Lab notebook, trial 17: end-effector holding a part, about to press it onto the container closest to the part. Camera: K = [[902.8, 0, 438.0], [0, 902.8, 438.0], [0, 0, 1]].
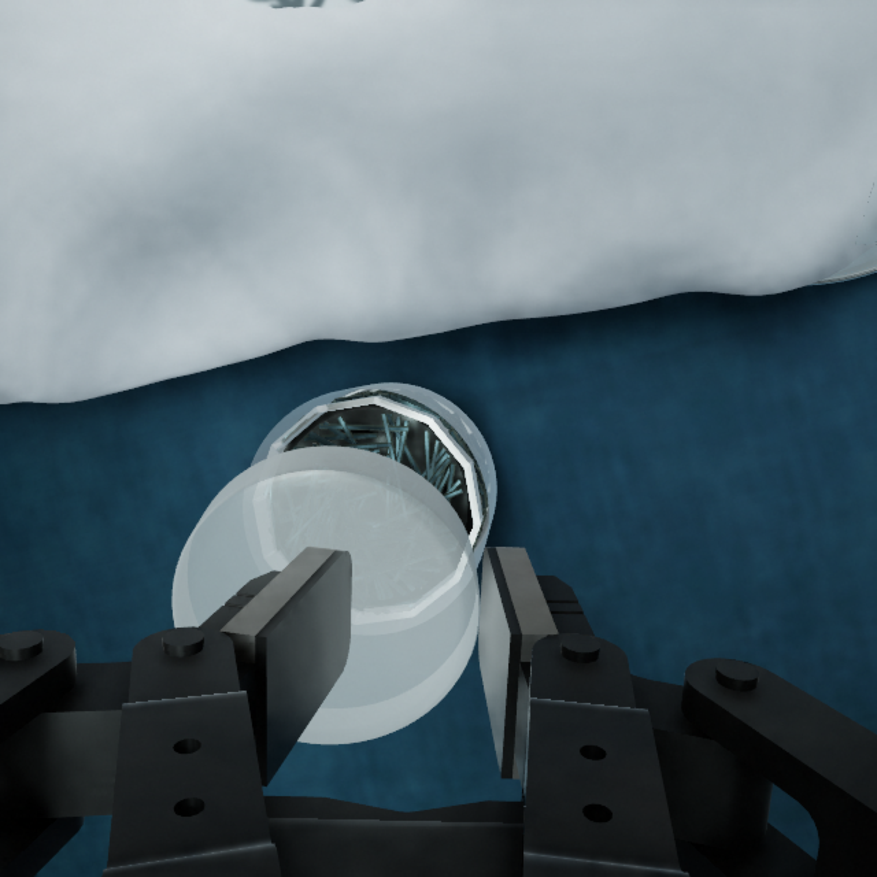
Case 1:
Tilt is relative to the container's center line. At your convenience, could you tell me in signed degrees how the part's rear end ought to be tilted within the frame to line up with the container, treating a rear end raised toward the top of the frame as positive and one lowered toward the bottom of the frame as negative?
+12°
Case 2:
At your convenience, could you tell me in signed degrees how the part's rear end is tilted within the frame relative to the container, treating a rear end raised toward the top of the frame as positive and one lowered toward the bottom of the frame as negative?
-12°
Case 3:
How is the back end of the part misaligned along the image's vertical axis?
Tilted down
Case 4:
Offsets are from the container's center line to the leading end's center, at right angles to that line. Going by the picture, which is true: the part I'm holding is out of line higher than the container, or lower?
lower
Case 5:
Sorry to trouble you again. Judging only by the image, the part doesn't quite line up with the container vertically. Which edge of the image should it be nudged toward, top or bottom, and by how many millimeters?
Top, 10 mm
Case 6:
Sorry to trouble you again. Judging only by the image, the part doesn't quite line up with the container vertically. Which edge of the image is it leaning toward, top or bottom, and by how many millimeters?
Bottom, 10 mm
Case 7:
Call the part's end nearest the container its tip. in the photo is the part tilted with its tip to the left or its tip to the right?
left
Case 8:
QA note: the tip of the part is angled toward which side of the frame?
Left
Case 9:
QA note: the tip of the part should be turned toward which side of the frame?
Right
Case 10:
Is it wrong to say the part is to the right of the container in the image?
Yes
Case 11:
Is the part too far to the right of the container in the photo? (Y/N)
N
